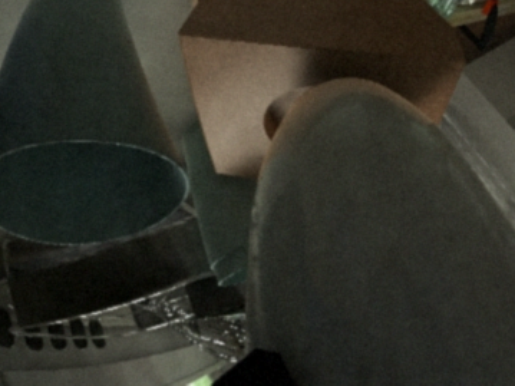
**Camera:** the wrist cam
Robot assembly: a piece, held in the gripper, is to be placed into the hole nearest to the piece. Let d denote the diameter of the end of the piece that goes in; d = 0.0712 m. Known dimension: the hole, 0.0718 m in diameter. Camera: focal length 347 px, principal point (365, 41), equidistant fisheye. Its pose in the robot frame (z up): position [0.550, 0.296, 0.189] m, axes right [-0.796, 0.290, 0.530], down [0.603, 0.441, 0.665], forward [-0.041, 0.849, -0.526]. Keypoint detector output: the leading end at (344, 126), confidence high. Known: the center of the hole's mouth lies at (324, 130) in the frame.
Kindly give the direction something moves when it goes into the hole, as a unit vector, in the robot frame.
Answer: [-0.37, 0.41, -0.84]

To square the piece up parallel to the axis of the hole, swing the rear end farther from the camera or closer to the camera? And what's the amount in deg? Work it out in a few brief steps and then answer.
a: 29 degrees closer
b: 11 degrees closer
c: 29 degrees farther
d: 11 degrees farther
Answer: If it were straight, the piece would be seen about 51° from end-on
It's seen about 40° from end-on
Its rear end leans 51 - 40 = 11° closer to the camera, so its leading end points farther from the camera
=> d

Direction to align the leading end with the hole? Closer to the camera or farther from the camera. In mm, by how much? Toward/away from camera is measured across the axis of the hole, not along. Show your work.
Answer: Leading end at (344, 126), hole at (324, 130)
Gap along the axis ≈ 11.4 mm
Pushed straight in, it lands at (344, 110)
Its miss has a component of 20.2 px closer to the camera
Scale that way ≈ 1.14 px/mm
Offset = 20.2 / 1.14 = 17.7 mm
=> 17.7 mm farther

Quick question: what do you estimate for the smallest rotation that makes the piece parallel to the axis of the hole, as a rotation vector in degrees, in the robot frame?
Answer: [-5, 12, 8]

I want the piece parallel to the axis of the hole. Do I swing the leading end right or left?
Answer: right

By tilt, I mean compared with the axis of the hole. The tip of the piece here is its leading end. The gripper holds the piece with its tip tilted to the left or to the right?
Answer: The tip is tilted to the left.

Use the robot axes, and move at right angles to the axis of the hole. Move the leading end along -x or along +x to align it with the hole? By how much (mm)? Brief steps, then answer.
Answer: Move right ≈ -10.9 mm, along [-0.76, 0.38, 0.52]
Move farther from the camera ≈ 17.7 mm, along [0.53, 0.83, 0.17]
x: -10.9 × -0.76 + 17.7 × 0.53 = 17.7 mm
=> 17.7 mm +x

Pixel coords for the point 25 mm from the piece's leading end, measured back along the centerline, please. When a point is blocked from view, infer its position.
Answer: (352, 159)

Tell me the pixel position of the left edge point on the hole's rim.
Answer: (263, 126)

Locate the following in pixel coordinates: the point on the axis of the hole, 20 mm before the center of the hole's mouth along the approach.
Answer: (322, 158)

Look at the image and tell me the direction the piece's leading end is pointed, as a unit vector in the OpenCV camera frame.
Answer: [-0.20, -0.42, 0.89]

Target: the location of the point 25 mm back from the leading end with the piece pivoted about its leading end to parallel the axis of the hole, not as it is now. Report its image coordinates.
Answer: (343, 166)
